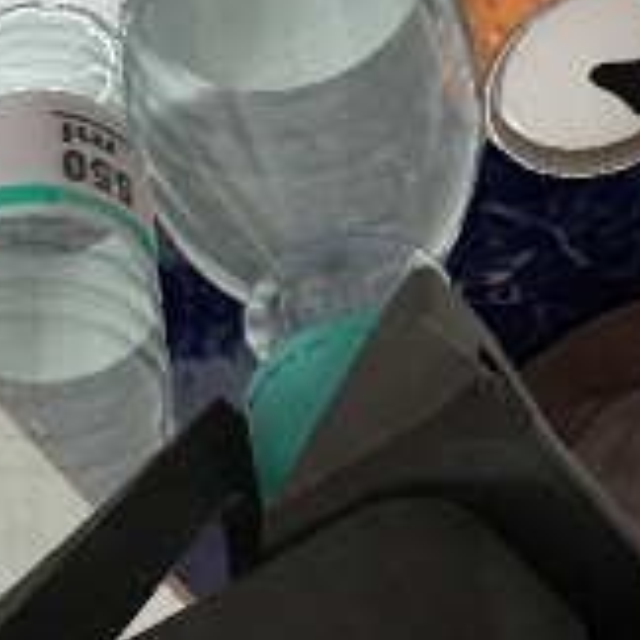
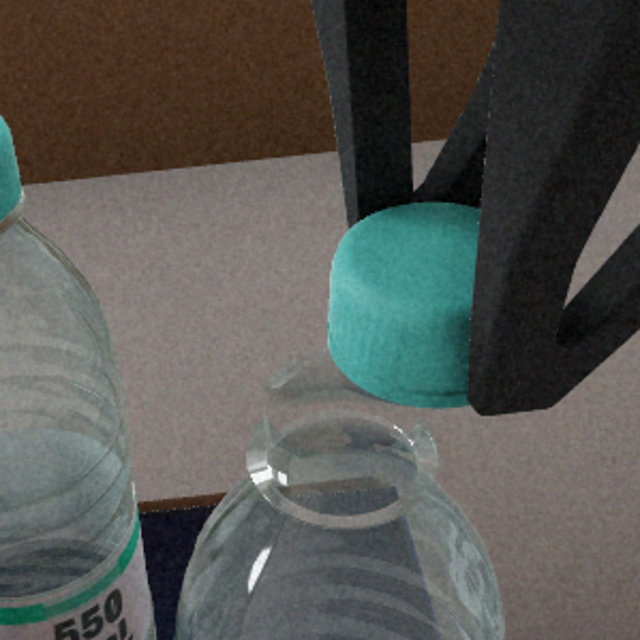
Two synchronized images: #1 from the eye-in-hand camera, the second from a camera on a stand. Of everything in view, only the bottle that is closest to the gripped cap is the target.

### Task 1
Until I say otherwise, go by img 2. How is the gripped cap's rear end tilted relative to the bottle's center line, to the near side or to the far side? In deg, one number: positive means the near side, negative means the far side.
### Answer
0.4
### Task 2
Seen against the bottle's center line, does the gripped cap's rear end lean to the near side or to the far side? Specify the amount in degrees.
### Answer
0.4° to the near side
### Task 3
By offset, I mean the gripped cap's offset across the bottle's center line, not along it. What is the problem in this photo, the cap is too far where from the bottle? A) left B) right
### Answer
B
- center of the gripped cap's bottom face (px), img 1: (363,390)
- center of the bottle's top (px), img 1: (350,317)
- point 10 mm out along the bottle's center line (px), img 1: (361,367)
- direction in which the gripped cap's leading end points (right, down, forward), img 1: [-0.18, -0.71, 0.68]
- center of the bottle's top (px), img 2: (341,452)
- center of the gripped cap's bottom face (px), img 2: (429,340)
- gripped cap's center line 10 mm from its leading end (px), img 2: (434,289)
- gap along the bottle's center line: 24.2 mm
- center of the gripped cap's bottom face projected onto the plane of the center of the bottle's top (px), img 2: (421,451)
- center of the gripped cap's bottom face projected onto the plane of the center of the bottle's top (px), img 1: (334,259)
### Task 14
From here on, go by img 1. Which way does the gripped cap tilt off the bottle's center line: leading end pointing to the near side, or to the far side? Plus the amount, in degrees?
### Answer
0.7° to the far side
